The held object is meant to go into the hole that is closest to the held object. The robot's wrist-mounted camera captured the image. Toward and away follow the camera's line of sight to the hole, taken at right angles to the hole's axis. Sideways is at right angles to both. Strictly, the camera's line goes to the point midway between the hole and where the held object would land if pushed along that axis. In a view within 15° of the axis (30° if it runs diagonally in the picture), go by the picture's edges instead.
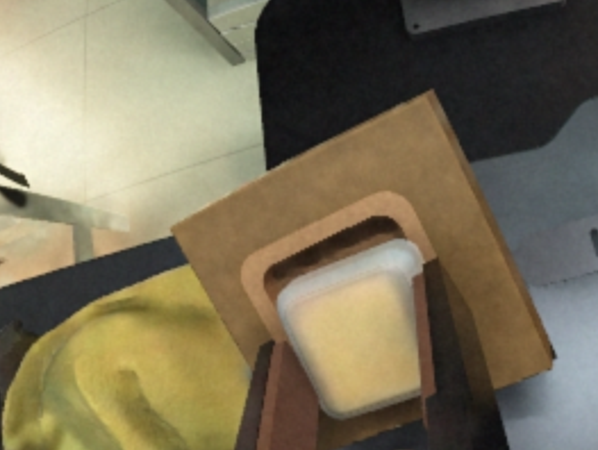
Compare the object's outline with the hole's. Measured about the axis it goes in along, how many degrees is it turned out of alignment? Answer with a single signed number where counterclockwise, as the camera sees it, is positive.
-4 degrees
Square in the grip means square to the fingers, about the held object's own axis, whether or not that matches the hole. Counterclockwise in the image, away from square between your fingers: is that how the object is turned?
No
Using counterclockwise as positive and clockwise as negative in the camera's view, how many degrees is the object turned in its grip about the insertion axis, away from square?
-6°
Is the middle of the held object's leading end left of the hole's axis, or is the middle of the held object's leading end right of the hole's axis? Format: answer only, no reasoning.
right
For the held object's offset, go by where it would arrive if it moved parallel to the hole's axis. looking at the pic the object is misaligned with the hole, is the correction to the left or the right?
to the left
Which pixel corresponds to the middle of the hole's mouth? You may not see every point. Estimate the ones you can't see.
(357, 309)
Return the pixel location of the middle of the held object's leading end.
(373, 324)
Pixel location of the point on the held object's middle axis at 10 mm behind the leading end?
(365, 338)
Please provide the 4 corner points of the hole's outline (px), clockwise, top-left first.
(254, 272), (391, 207), (460, 347), (327, 399)
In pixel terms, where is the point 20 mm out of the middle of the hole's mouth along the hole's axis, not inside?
(340, 342)
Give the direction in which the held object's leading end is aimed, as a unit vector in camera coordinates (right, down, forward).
[0.16, -0.35, 0.92]
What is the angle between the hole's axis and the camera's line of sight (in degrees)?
24 degrees
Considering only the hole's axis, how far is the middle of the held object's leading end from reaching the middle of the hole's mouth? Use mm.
5.4 mm
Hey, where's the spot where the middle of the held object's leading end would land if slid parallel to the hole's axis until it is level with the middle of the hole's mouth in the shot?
(377, 315)
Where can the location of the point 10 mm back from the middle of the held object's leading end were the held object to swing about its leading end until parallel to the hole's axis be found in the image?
(366, 341)
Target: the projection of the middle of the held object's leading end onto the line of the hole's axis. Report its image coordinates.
(353, 317)
